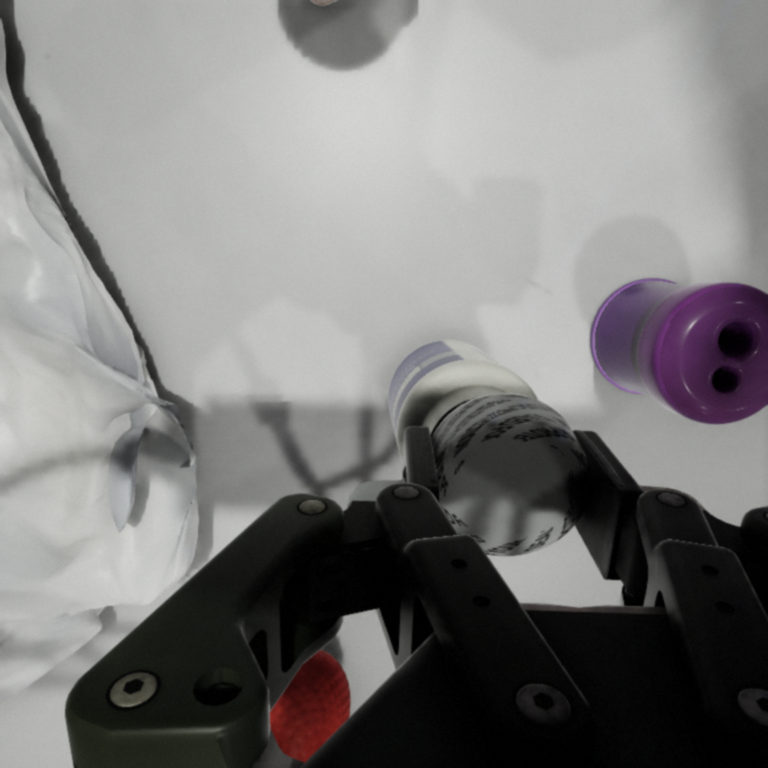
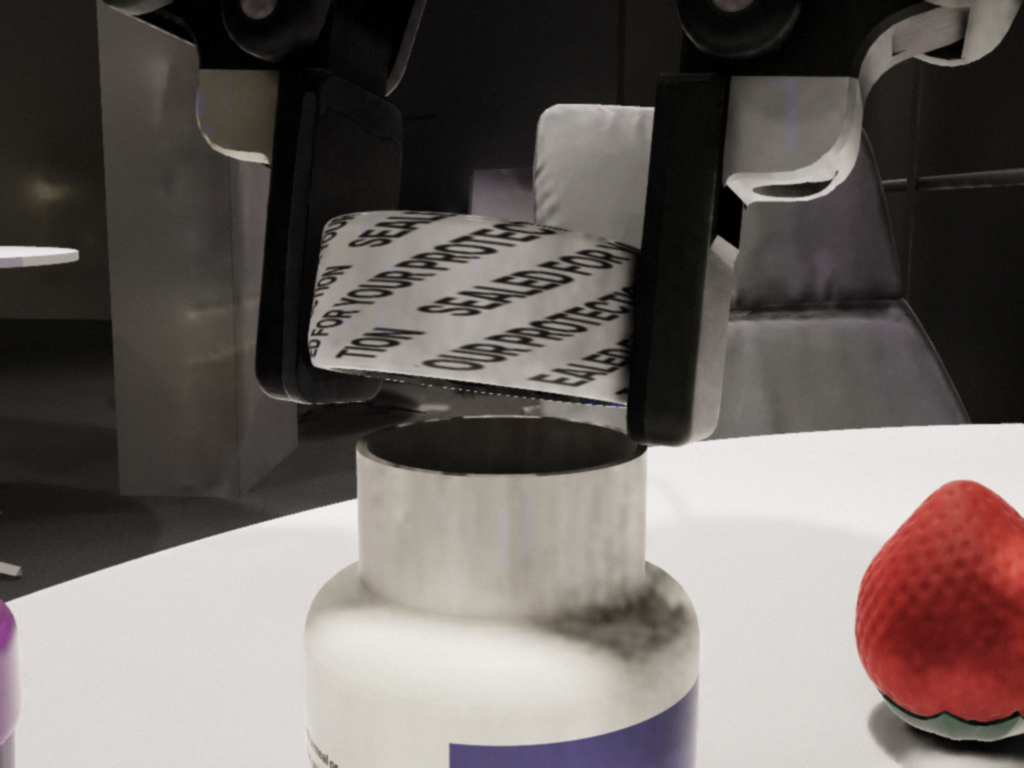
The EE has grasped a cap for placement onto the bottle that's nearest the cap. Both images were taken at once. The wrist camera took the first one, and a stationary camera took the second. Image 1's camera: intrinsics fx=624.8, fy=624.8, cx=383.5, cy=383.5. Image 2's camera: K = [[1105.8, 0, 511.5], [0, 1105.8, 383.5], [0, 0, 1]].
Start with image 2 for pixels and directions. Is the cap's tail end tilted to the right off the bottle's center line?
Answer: yes
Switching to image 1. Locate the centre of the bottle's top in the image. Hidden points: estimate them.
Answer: (486, 455)
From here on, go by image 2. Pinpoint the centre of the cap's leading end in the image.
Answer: (479, 388)
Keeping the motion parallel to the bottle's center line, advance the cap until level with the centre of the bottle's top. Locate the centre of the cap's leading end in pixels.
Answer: (480, 443)
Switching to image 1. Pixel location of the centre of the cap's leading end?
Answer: (499, 458)
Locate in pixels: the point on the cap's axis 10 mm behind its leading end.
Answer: (505, 478)
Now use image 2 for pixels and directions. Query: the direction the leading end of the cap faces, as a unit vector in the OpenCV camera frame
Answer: [-0.13, 0.99, -0.04]
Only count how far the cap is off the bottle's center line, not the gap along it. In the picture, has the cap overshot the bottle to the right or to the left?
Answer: It has overshot to the left.
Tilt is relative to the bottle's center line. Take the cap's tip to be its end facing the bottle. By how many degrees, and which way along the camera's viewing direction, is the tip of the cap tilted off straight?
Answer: 11° toward the camera
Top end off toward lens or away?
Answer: away
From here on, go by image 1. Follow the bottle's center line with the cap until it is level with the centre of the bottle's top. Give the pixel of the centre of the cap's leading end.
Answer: (494, 451)
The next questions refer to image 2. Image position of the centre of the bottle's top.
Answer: (502, 442)
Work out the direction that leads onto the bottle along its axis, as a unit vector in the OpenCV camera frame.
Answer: [0.00, 0.99, 0.16]
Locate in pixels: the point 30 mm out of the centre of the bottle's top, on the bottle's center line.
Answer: (502, 178)
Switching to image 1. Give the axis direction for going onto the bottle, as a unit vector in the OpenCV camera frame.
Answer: [-0.04, -0.18, 0.98]
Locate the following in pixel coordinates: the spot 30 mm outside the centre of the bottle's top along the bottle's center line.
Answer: (512, 494)
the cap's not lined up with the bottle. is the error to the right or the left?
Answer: to the right
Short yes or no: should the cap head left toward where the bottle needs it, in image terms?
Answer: Yes
